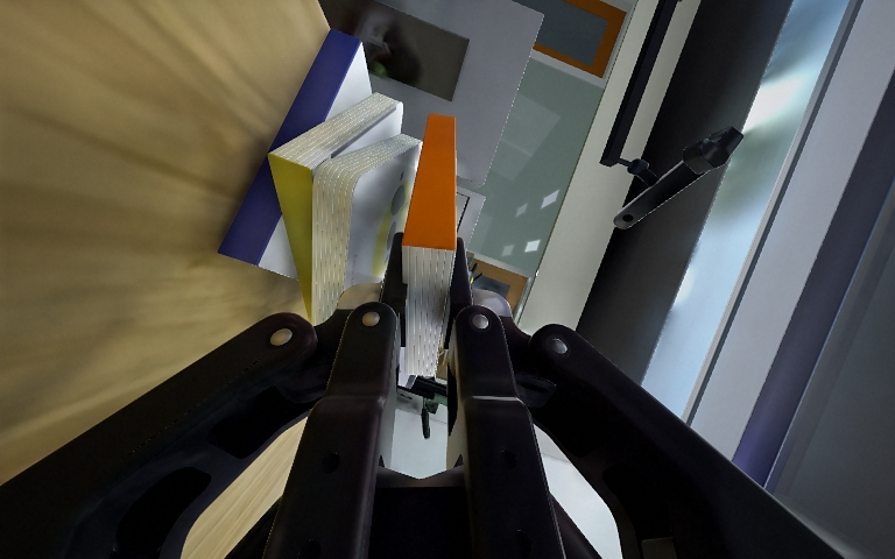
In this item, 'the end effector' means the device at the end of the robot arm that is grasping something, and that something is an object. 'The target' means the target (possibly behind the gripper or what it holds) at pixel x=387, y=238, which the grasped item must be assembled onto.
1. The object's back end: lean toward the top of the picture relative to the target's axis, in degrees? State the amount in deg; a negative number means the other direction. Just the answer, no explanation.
14
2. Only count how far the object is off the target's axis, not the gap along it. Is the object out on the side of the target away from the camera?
No
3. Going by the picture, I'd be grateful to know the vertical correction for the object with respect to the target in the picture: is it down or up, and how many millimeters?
Down, 1.0 mm
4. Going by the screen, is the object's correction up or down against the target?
The correction is down on the screen.
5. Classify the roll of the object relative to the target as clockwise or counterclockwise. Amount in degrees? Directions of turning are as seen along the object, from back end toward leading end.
12° counterclockwise
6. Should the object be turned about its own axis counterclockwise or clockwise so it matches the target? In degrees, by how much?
12° clockwise
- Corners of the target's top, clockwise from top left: (355, 180), (426, 139), (399, 259), (339, 362)
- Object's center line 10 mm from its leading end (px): (435, 247)
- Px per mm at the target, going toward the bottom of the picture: 1.9
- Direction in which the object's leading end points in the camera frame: [-0.99, -0.08, -0.06]
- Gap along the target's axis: 16.7 mm
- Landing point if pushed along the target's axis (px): (383, 235)
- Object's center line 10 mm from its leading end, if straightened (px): (434, 252)
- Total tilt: 14°
